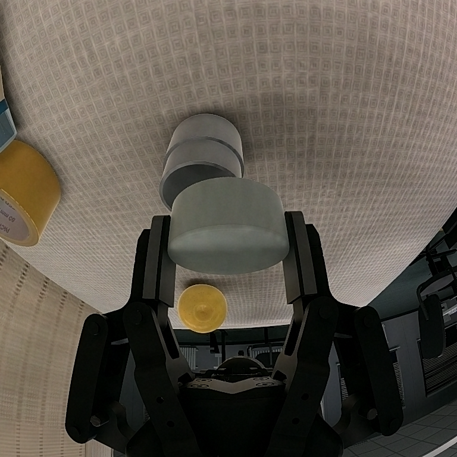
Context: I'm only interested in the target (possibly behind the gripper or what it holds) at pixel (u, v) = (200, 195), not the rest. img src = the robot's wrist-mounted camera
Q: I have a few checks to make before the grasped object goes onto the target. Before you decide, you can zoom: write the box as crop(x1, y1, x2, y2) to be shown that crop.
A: crop(110, 90, 380, 360)
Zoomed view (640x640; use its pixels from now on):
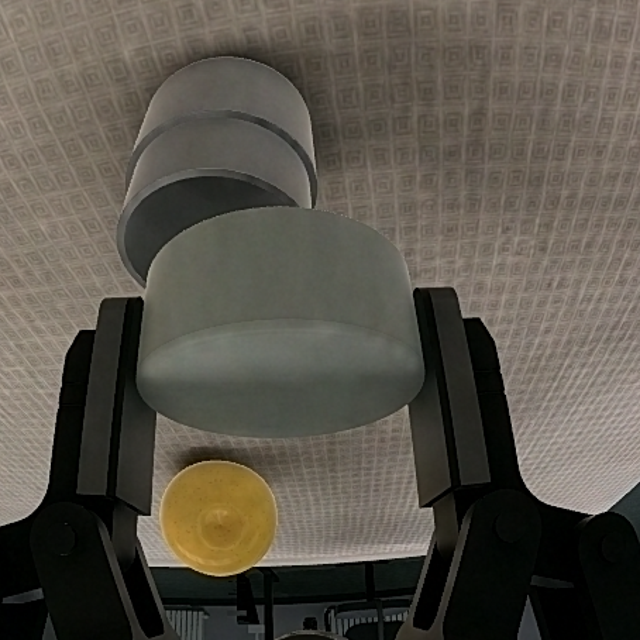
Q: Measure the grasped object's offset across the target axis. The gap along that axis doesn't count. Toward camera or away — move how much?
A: 5 mm away from the camera.
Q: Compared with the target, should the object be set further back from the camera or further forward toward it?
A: Further back
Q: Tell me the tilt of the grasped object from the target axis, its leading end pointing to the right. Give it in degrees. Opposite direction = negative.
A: -1
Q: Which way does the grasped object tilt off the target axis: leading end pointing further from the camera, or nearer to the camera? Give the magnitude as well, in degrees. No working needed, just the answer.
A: Nearer, 9°
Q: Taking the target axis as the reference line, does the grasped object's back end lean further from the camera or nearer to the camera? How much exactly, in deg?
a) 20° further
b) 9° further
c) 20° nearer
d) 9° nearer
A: b
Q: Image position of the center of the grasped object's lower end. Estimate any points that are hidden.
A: [278, 292]
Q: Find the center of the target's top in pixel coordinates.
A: [214, 250]
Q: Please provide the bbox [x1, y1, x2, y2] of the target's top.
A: [115, 169, 312, 312]
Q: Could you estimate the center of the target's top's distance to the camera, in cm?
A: 12.1 cm
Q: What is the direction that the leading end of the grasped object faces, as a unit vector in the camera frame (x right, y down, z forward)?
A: [-0.02, -0.88, 0.48]
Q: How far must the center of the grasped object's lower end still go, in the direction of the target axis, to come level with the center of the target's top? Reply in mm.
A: 17 mm
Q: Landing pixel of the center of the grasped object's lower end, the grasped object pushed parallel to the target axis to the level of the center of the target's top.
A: [277, 236]
